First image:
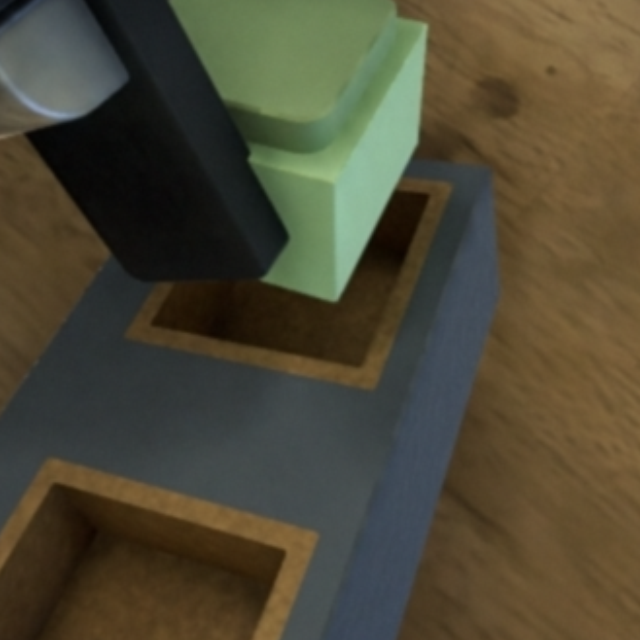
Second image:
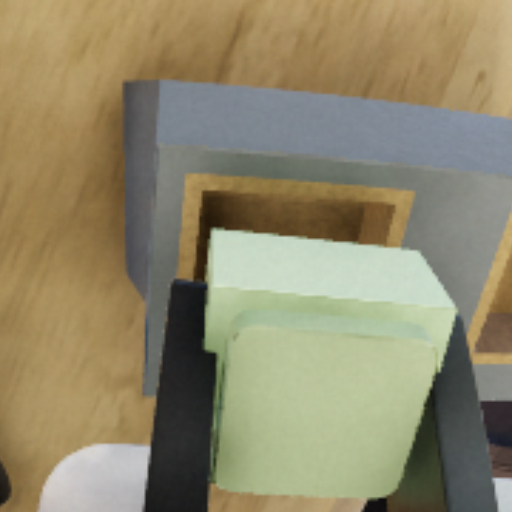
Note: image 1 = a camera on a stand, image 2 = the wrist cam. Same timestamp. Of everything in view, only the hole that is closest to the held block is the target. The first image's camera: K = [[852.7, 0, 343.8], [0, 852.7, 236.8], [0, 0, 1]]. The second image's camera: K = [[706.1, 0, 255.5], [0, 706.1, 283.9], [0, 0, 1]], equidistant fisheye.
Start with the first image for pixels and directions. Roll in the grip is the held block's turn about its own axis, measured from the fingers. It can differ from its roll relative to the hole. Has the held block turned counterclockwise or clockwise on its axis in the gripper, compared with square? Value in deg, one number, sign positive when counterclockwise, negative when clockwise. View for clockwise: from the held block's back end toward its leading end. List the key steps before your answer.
Across its leading end, its midline runs from x=166, y=158 to x=381, y=215
Square in the fingers, that would run from x=167, y=156 to x=380, y=217
So it's rolled about 1° counterclockwise
So: 1
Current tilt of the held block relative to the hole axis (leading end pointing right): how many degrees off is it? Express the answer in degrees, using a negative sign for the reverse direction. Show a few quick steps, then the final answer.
Leading end at x=270, y=185
20 mm back along its center line: x=259, y=59
If it were straight, that would be at x=229, y=62
The difference has a component of 29.3 px right
At about 8.56 px/mm, that's 29.3 / 8.56 = 3.4 mm
Its back end leans asin(3.4 / 20) = 10° that way, so its leading end points left
So: -10
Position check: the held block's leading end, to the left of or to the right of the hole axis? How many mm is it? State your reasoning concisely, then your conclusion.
Leading end at x=270, y=185, hole at x=294, y=257
Gap along the axis ≈ 14.7 mm
Pushed straight in, it lands at x=293, y=258
Its miss has a component of 1.2 px left
Scale that way ≈ 6.86 px/mm
Offset = 1.2 / 6.86 = 0.2 mm
So: 0.2 mm left
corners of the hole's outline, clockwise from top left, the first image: x=243, y=170, x=431, y=193, x=360, y=368, x=149, y=325
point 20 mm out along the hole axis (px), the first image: x=261, y=155
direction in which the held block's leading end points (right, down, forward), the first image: [0.00, 0.70, 0.72]
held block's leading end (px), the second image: x=301, y=332
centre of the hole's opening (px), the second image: x=287, y=278
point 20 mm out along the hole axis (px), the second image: x=305, y=353
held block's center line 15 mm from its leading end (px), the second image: x=313, y=385
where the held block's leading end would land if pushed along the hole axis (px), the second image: x=288, y=278
